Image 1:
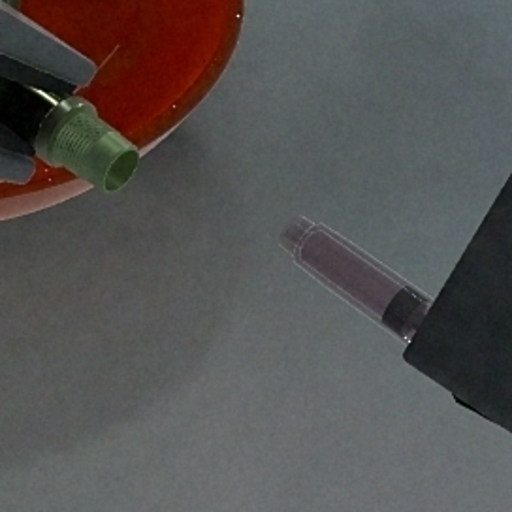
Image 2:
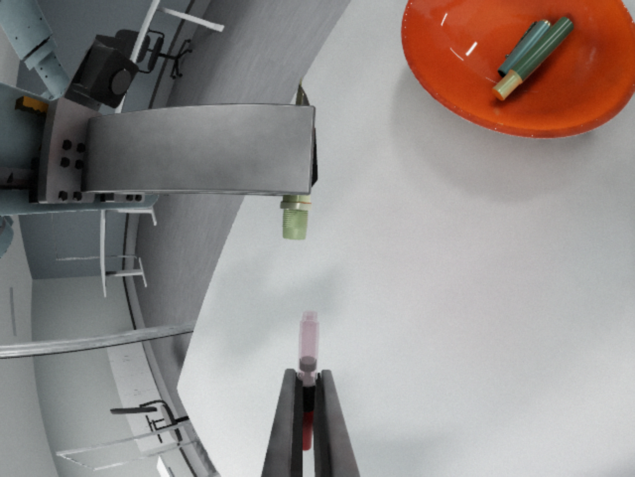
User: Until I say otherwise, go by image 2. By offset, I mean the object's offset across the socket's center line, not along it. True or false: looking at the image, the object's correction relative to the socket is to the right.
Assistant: False
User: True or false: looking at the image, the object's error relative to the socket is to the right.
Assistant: True
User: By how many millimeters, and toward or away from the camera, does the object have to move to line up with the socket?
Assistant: 6.4 mm away from the camera.
